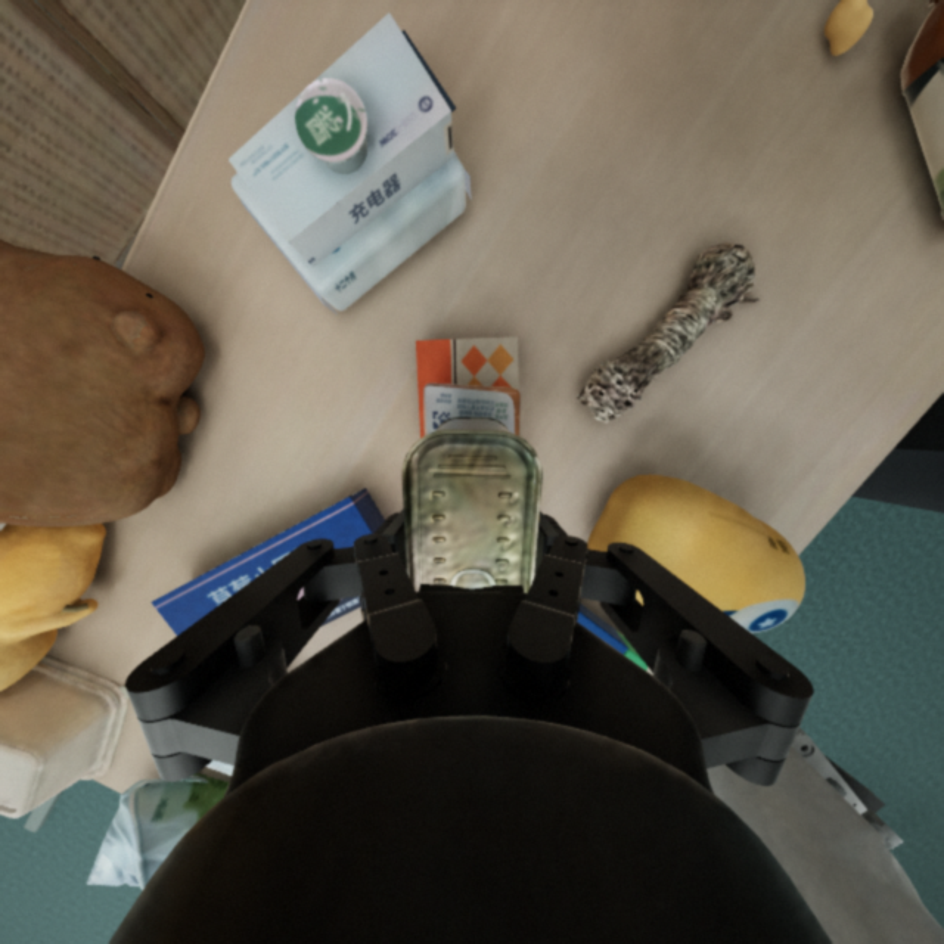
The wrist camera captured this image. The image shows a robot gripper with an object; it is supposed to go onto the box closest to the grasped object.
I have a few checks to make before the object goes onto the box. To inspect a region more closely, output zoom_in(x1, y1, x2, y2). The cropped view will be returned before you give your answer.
zoom_in(230, 200, 680, 650)
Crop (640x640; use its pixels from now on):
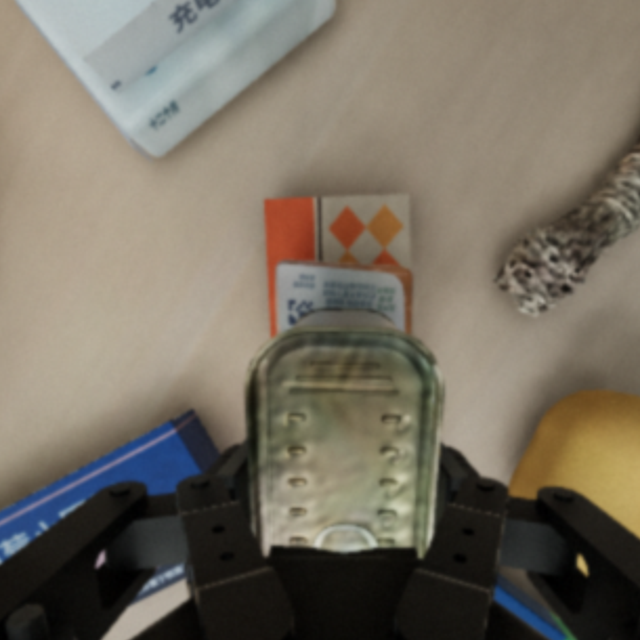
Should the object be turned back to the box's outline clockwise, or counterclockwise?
counterclockwise
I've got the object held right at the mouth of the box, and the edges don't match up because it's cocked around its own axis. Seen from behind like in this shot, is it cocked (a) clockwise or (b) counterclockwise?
a
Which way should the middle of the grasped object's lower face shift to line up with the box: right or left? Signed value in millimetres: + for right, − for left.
-0.6
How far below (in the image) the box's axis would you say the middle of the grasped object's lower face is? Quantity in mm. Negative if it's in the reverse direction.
-0.7
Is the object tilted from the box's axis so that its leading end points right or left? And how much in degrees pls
0 deg
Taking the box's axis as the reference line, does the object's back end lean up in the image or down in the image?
down
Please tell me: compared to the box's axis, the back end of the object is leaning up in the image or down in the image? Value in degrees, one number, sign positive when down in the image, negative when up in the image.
+7
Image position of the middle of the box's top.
(343, 389)
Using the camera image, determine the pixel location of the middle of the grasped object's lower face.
(343, 408)
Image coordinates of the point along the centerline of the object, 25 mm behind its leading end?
(343, 426)
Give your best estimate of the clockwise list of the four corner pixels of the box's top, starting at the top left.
(259, 198), (413, 192), (417, 558), (281, 563)
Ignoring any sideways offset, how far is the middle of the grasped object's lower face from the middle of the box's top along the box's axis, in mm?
Can't tell exactly when looking along the axis: roughly 52 to 79 mm. A side view would settle it.
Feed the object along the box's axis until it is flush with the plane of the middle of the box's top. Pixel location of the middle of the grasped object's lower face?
(344, 388)
